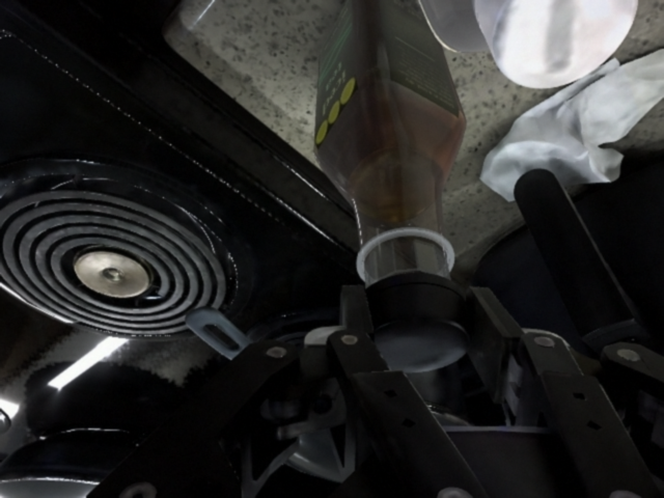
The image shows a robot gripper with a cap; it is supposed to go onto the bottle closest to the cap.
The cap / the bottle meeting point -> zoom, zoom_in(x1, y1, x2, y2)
zoom_in(310, 190, 480, 360)
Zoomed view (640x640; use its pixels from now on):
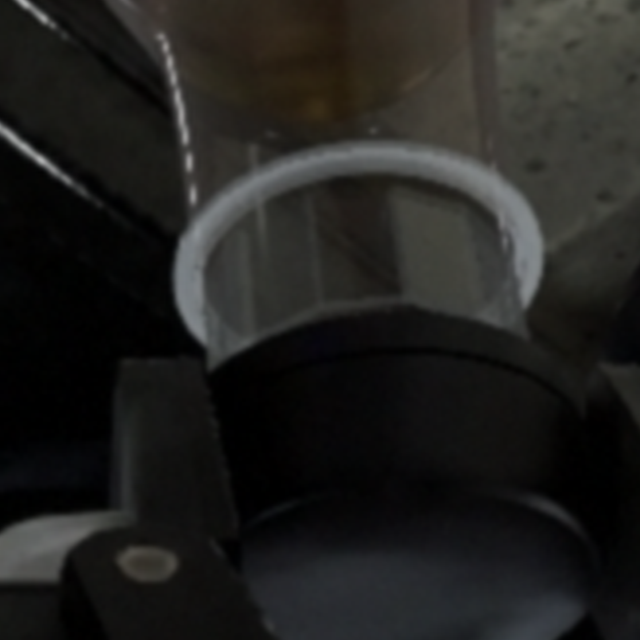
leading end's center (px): [372, 429]
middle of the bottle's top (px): [371, 398]
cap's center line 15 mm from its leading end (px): [391, 567]
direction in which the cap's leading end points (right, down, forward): [-0.01, -0.75, 0.66]
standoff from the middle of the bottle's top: 8.5 mm
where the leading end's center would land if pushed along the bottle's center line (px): [363, 359]
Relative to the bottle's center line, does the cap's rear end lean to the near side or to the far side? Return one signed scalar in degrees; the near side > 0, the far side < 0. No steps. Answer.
-1.5
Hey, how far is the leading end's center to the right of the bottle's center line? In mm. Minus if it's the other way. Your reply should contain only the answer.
-0.3
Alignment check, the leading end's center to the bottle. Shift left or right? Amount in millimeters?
right, 0.3 mm
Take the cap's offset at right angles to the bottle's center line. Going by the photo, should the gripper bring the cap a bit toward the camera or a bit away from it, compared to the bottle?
A bit away from the camera, 6.6 mm.
